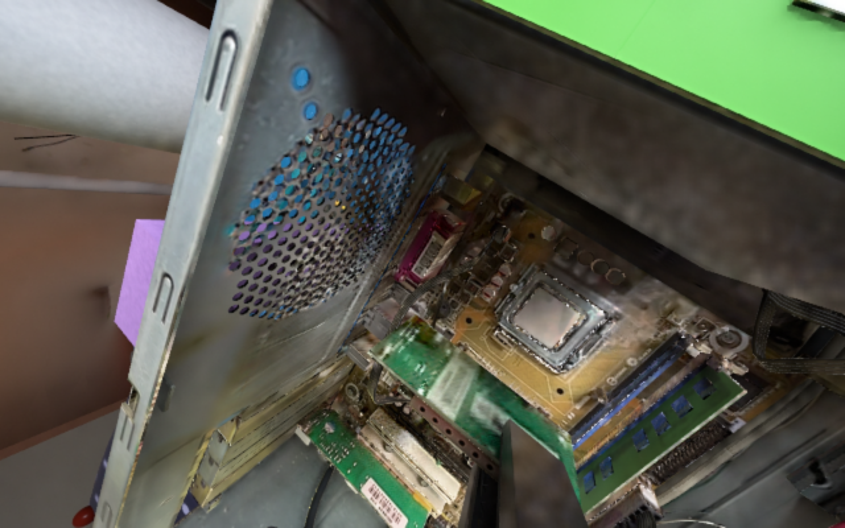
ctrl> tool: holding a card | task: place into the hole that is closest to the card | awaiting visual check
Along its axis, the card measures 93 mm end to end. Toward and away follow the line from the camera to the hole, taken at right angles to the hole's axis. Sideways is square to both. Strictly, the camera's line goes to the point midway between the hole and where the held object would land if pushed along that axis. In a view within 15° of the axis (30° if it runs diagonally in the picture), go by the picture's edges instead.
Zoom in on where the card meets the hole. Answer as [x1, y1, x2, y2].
[200, 108, 620, 528]
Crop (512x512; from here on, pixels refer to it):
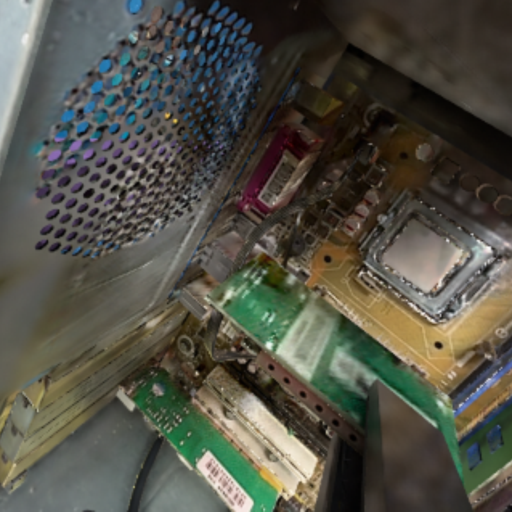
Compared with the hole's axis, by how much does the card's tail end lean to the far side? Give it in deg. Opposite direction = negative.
+2
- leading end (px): (233, 277)
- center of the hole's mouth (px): (124, 192)
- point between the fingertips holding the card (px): (385, 437)
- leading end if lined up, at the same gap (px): (229, 284)
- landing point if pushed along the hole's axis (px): (127, 186)
